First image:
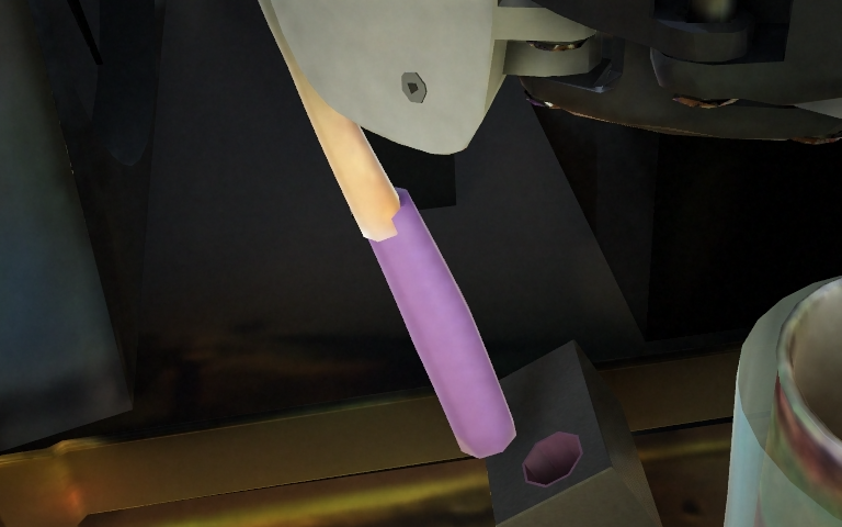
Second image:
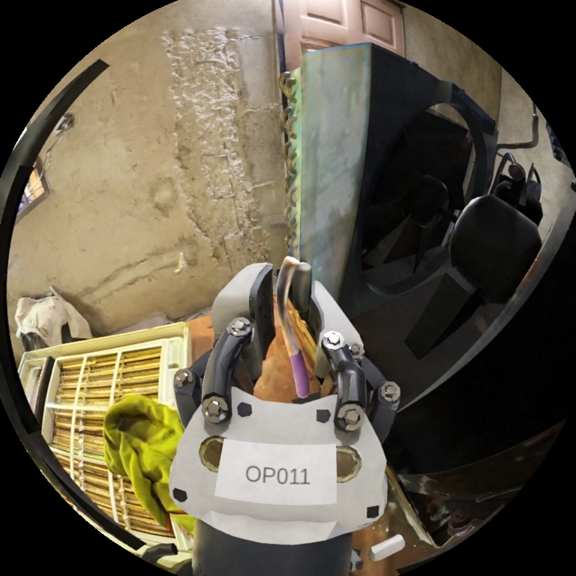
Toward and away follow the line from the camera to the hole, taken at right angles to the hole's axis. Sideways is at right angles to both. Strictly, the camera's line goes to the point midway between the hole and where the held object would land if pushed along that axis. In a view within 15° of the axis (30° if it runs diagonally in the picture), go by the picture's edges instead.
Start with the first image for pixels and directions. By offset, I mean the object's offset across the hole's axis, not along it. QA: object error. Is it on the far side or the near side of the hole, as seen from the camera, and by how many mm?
Far side, 4.6 mm
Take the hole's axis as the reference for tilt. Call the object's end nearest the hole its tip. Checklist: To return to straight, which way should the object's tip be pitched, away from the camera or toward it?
The tip should be pitched 9° toward the camera.
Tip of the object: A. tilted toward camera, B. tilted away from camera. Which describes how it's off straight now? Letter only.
B
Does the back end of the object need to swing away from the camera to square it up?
Yes
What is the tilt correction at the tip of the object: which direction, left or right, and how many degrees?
Right, 13°
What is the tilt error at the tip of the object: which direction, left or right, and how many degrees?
Left, 13°
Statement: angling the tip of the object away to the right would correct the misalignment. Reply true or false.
true
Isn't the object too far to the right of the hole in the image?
No
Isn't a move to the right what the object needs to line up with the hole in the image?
Yes
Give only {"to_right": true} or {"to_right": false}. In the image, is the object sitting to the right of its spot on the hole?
{"to_right": false}
